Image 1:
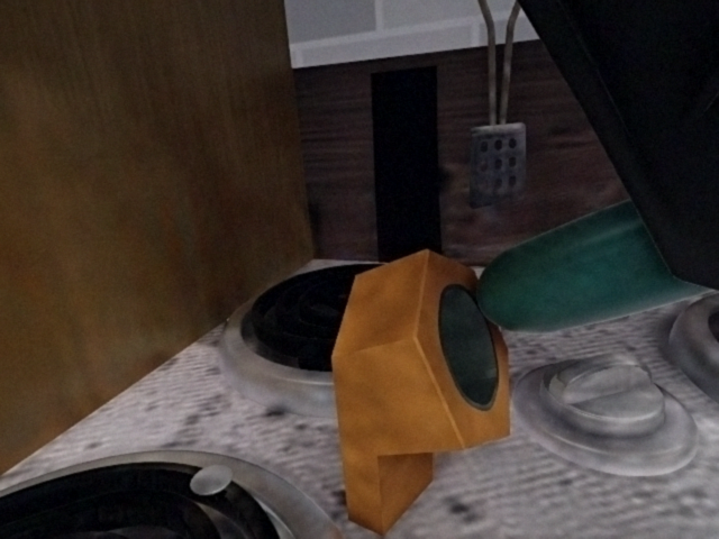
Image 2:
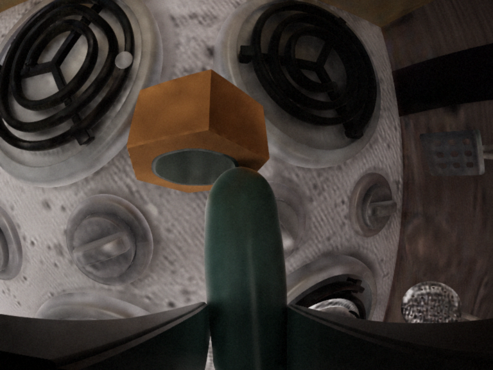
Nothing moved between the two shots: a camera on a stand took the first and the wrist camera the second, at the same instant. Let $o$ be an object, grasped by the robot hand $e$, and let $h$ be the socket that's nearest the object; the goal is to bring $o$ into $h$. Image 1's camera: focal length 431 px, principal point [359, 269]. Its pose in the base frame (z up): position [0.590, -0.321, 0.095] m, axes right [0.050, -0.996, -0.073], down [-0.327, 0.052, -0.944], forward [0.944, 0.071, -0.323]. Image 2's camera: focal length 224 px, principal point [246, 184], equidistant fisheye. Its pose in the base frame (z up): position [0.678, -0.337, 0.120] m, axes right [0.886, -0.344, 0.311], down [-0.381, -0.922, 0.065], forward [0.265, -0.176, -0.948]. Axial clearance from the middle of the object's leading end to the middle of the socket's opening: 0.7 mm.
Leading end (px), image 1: [480, 304]
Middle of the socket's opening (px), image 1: [470, 344]
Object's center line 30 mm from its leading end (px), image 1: [598, 264]
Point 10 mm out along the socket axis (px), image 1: [510, 335]
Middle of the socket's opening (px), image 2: [195, 170]
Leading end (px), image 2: [239, 169]
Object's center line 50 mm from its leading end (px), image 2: [249, 324]
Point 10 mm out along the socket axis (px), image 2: [194, 198]
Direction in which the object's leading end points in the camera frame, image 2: [-0.06, -0.91, 0.40]
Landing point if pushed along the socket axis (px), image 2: [239, 168]
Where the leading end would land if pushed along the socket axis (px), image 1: [478, 304]
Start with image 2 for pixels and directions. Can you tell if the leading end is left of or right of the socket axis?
Right
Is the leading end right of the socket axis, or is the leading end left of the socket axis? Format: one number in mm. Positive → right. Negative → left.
15.2
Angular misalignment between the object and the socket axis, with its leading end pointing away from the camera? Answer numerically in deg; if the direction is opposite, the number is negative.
4
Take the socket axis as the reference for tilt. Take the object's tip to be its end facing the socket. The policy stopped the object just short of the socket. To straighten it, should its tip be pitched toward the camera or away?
Its tip should be pitched toward the camera.
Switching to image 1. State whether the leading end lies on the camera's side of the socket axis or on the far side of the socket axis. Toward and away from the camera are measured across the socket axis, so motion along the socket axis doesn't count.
Far side
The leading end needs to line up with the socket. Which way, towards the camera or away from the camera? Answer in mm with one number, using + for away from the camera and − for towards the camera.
-12.2
